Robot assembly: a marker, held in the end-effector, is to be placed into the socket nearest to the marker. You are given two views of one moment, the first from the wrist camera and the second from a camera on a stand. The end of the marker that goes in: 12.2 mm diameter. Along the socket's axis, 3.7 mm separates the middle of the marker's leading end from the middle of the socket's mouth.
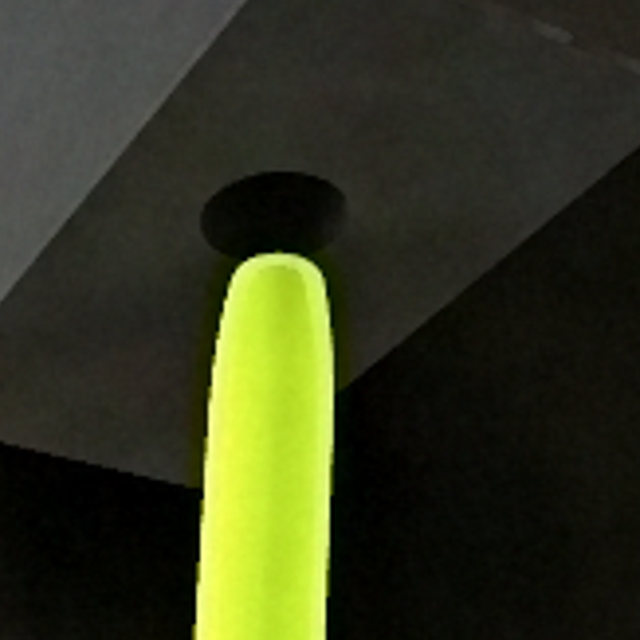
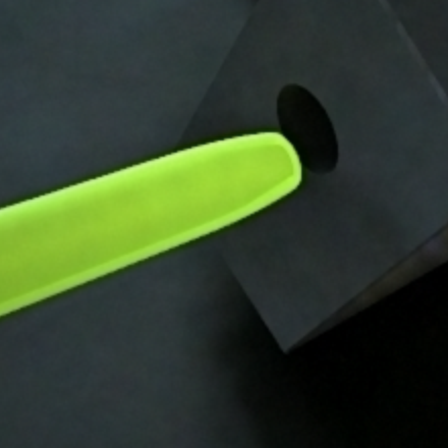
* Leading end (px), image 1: (277, 273)
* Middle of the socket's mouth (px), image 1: (274, 219)
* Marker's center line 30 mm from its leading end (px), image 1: (263, 553)
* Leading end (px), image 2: (287, 158)
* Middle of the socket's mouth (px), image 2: (306, 130)
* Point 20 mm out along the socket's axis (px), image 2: (186, 177)
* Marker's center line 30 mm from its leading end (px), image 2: (85, 231)
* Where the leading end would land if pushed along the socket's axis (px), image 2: (308, 150)
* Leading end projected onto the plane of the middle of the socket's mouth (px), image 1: (276, 241)

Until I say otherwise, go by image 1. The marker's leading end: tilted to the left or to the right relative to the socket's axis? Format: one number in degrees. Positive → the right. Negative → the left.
5

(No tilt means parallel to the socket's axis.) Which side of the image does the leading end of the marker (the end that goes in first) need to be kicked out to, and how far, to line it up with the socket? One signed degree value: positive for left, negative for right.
5°

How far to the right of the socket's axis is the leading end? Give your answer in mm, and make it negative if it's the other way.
0

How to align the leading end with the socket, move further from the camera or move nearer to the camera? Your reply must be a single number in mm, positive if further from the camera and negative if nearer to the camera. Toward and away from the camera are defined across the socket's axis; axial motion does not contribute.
-4

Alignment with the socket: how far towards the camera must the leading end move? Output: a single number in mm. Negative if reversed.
4

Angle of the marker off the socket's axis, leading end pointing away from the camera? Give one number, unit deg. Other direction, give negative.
-1

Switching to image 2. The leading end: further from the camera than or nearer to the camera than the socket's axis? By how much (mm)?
Further, 2 mm

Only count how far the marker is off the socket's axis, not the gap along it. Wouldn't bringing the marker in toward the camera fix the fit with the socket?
Yes

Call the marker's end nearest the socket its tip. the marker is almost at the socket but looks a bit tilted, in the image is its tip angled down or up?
its tip is angled down.

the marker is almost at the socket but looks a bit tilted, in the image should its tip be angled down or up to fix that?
its tip should be angled up.
